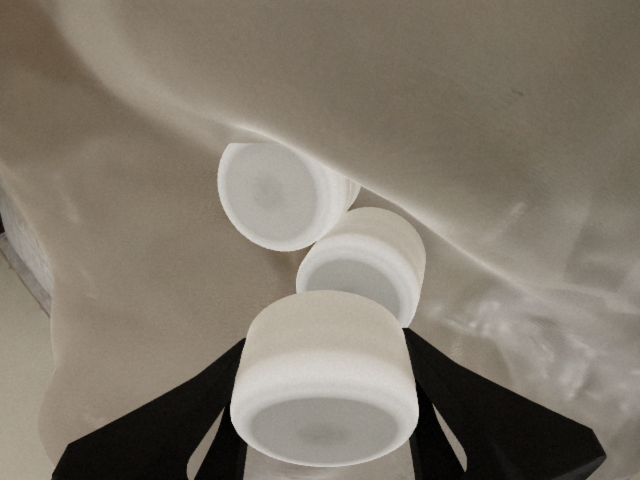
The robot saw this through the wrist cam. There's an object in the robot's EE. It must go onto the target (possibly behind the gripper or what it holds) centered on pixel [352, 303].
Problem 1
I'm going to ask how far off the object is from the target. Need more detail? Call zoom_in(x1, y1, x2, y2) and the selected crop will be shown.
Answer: zoom_in(210, 210, 480, 480)
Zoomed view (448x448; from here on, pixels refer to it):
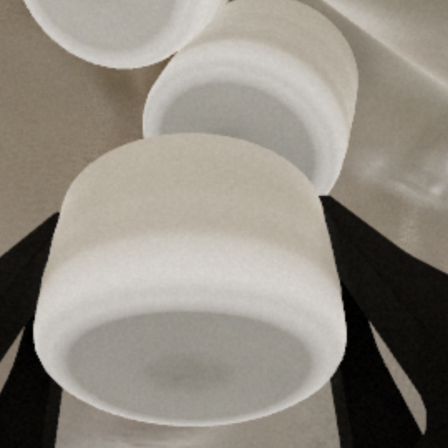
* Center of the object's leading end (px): (191, 237)
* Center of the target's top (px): (235, 154)
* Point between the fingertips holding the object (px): (191, 228)
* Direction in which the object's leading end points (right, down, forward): [0.03, -0.47, 0.88]
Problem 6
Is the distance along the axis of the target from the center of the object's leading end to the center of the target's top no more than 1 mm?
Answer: No
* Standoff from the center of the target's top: 30.1 mm
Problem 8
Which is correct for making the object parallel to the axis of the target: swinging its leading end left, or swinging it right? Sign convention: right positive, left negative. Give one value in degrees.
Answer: 18
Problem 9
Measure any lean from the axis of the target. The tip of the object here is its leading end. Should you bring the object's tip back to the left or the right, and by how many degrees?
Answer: The right, 18°
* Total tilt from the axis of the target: 19°
